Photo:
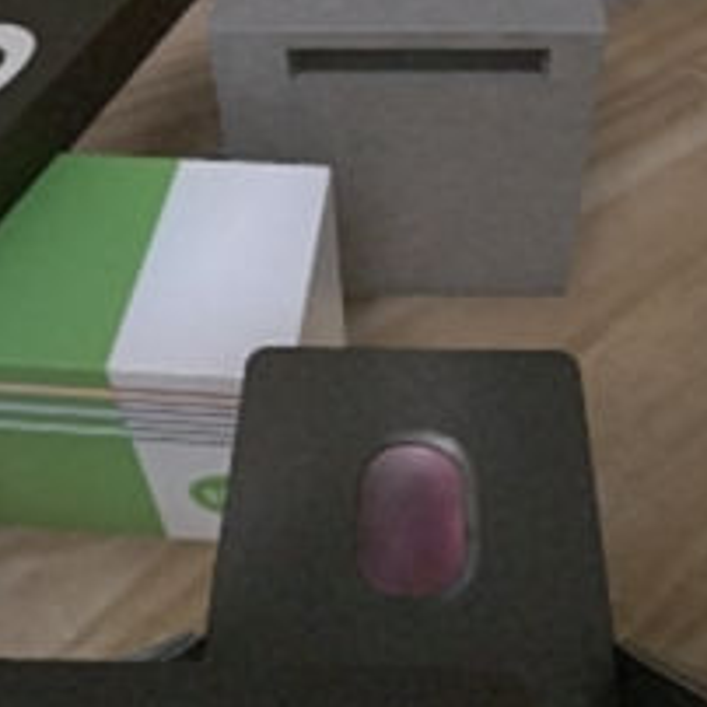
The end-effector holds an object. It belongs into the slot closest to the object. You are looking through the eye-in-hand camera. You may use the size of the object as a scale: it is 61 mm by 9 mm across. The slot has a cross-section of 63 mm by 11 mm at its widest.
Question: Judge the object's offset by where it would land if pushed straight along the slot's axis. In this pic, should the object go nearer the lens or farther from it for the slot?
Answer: Nearer

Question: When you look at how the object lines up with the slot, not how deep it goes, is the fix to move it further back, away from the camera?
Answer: No

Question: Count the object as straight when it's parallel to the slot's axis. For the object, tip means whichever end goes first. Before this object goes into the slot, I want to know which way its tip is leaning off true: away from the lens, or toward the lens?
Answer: Toward the lens
